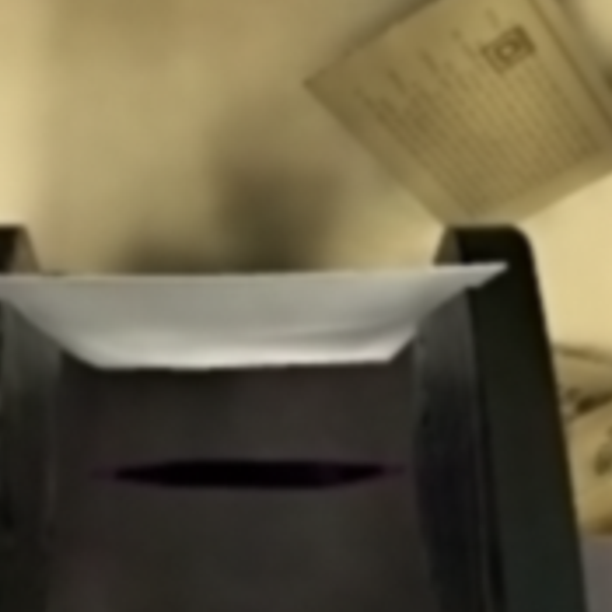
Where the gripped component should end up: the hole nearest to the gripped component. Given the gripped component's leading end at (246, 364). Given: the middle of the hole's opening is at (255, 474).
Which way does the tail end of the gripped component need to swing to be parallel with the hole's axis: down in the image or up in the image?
up

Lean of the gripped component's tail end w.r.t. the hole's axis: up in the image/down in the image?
down

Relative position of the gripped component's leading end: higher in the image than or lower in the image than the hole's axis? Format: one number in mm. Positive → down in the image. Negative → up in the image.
-13.2

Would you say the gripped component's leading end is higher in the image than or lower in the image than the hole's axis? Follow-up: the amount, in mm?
higher, 13.2 mm

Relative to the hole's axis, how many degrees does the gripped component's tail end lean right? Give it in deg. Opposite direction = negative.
-15

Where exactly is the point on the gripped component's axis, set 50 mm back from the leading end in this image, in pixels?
(229, 299)

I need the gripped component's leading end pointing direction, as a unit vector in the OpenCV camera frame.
[0.05, 0.31, 0.95]

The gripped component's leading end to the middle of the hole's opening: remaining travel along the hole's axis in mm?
10.0 mm

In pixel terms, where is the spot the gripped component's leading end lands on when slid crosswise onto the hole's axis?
(274, 463)

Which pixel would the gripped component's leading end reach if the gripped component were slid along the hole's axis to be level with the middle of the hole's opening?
(229, 382)

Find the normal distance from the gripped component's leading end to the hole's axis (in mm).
13.7 mm
